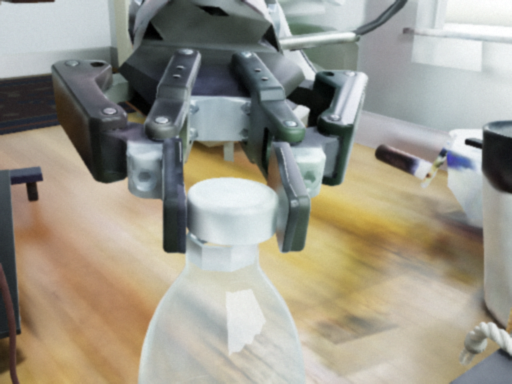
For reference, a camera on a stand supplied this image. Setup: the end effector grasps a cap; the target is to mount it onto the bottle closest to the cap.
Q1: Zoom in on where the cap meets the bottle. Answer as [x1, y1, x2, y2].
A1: [150, 150, 330, 330]
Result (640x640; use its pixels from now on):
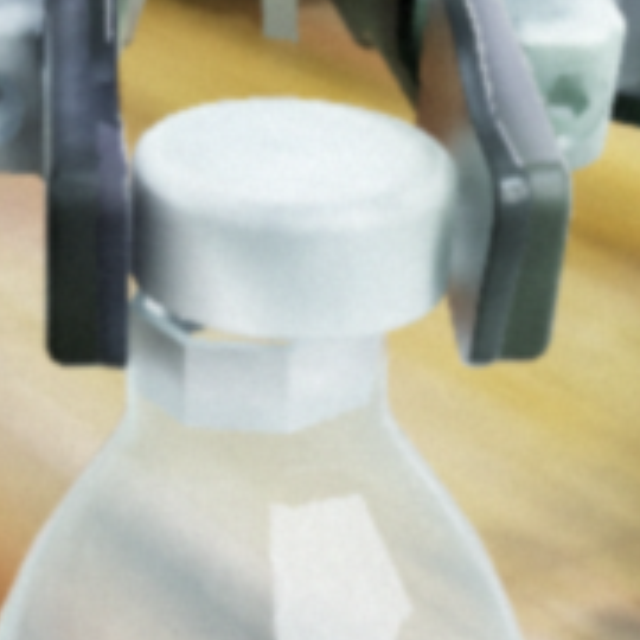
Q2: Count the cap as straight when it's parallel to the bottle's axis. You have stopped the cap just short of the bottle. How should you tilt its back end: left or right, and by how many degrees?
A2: Left, 3.4°
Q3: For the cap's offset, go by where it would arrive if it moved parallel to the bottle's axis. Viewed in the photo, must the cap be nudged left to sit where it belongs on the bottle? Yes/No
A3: Yes
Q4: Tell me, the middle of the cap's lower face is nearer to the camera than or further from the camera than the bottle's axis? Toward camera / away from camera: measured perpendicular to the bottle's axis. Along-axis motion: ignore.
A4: Nearer
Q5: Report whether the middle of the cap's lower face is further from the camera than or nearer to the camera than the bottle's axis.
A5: Nearer
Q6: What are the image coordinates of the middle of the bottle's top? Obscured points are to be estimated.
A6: x=256, y=292
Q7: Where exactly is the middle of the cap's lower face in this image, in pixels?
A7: x=289, y=269
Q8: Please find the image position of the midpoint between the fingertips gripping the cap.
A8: x=305, y=285
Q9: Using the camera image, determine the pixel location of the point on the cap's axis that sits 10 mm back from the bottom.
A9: x=296, y=169
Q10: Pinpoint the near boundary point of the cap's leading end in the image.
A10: x=290, y=343
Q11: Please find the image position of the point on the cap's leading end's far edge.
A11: x=287, y=206
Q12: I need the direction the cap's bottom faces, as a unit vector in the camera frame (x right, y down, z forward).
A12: [-0.08, 0.93, 0.36]
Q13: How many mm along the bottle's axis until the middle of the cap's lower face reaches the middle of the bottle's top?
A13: 3.4 mm
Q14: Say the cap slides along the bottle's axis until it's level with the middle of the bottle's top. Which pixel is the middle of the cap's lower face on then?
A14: x=289, y=302
